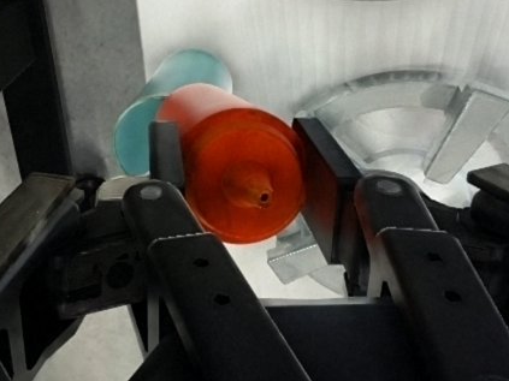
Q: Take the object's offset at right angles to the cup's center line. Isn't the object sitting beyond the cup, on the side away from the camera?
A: No

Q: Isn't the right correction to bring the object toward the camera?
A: No

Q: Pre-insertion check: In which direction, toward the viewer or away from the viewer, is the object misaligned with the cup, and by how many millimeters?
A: Toward the viewer, 19.3 mm

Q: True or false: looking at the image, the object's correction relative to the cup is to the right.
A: False

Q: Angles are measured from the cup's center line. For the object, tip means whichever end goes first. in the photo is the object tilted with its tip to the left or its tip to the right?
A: left

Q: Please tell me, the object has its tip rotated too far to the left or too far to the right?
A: Too far to the left.

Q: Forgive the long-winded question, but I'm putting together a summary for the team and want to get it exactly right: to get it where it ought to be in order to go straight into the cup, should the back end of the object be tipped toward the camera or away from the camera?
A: Away

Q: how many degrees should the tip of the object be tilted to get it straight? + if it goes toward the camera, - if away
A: +23°

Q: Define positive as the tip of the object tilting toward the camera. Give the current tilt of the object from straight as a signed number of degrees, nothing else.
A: -23
